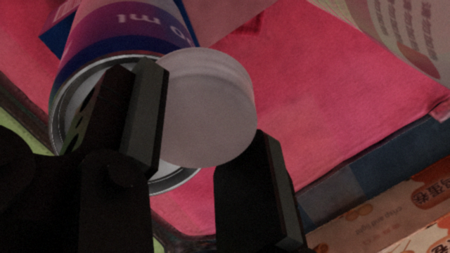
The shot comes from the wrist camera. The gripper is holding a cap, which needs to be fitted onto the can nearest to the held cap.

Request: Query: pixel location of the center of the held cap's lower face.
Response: [197, 95]

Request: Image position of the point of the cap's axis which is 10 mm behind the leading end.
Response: [197, 117]

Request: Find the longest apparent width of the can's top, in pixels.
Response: 143

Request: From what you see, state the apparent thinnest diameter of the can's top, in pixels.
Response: 121

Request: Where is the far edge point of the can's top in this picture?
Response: [151, 183]

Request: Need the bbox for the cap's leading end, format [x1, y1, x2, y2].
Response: [141, 46, 252, 135]

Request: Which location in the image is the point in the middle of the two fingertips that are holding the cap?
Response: [193, 136]

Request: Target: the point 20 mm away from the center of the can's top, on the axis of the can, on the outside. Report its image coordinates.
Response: [140, 165]

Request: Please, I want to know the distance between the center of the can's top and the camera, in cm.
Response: 13.5 cm

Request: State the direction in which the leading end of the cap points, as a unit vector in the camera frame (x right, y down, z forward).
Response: [-0.05, -0.66, 0.75]

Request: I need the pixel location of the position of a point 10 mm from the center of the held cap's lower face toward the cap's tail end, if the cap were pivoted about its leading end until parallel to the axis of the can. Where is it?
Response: [203, 111]

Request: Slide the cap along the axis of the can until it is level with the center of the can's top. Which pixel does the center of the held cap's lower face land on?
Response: [194, 87]

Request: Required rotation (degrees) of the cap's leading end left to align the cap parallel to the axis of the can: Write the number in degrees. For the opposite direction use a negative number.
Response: +10

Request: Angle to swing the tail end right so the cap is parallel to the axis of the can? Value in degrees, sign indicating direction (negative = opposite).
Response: +10

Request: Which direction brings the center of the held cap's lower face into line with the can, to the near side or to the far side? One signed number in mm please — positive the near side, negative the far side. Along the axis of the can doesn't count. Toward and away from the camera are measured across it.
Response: -10.4

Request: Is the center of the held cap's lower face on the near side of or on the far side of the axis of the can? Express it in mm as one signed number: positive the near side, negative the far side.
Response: +10.4

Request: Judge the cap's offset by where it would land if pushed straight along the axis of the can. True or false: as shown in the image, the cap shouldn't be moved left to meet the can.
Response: False

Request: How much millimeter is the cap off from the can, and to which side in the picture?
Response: 19.6 mm to the right

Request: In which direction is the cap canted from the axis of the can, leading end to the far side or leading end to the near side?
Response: near side

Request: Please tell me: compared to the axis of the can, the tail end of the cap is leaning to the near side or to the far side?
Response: far side
